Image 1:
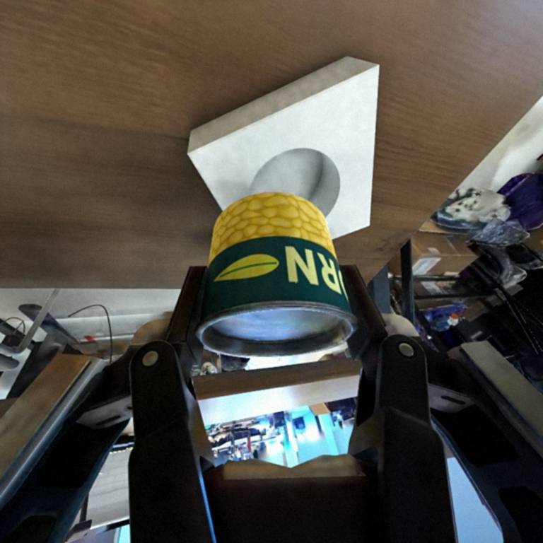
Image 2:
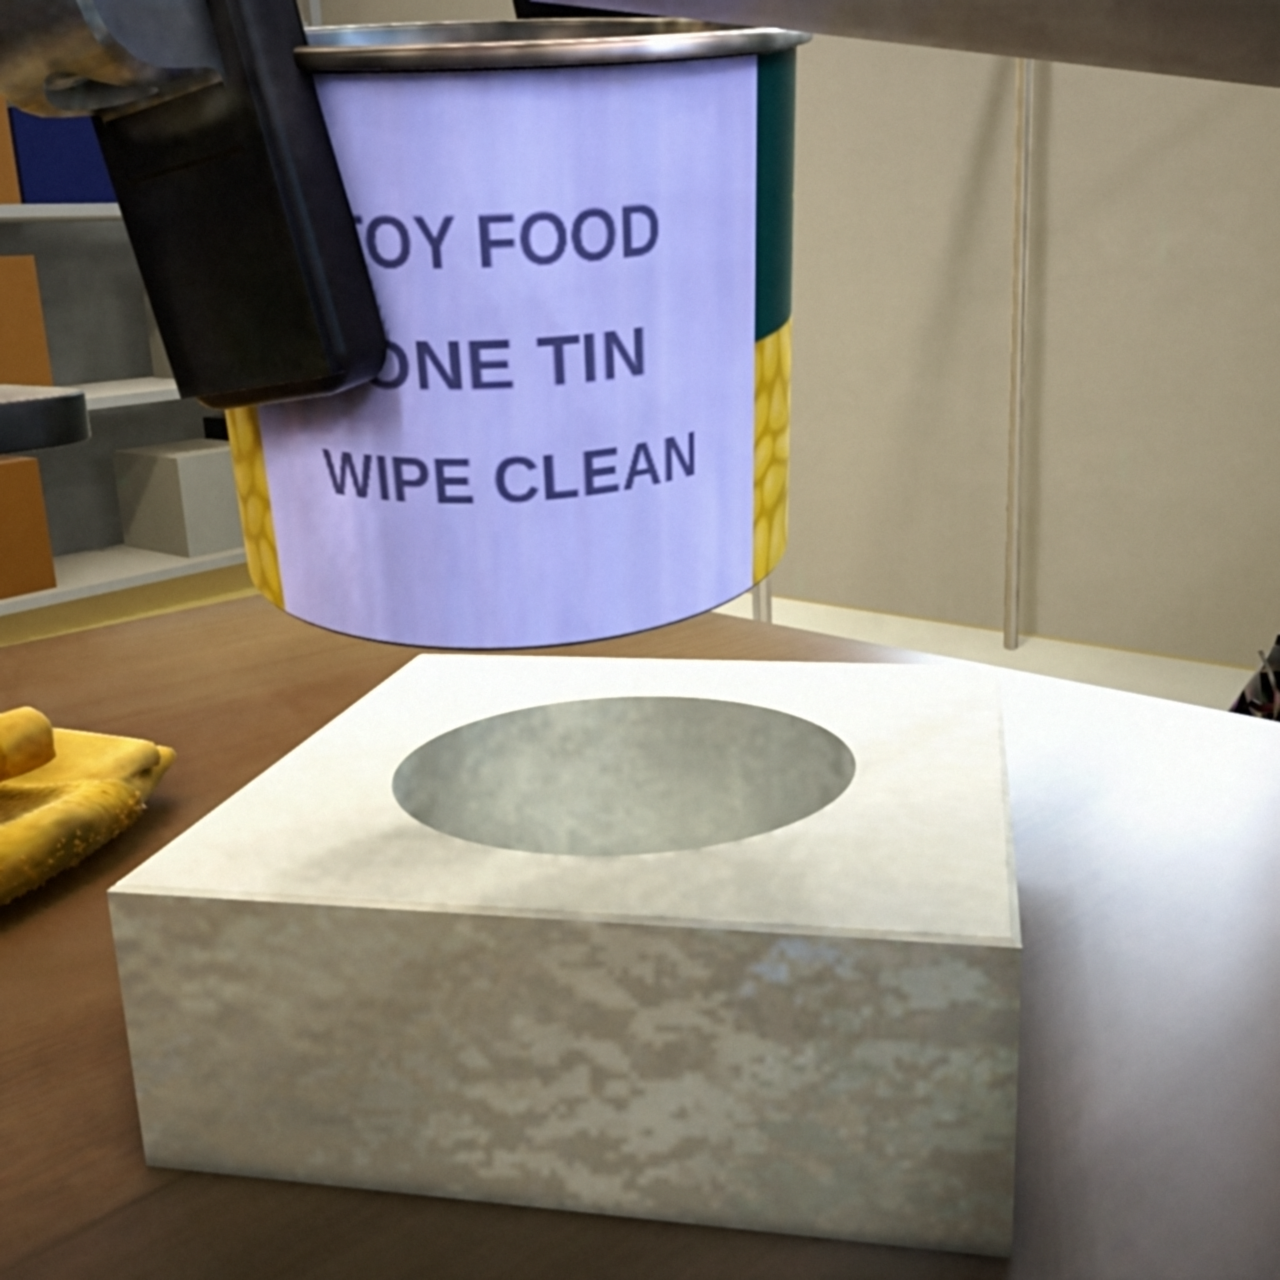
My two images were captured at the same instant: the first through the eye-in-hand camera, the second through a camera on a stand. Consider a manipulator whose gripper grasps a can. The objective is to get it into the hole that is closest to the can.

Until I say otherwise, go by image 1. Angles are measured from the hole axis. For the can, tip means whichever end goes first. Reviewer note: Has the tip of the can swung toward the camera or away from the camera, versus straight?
The tip has swung 3° toward the camera.
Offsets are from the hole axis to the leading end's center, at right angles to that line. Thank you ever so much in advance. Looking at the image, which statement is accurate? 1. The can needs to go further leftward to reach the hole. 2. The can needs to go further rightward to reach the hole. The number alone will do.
2
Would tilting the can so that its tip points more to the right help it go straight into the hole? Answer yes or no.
no
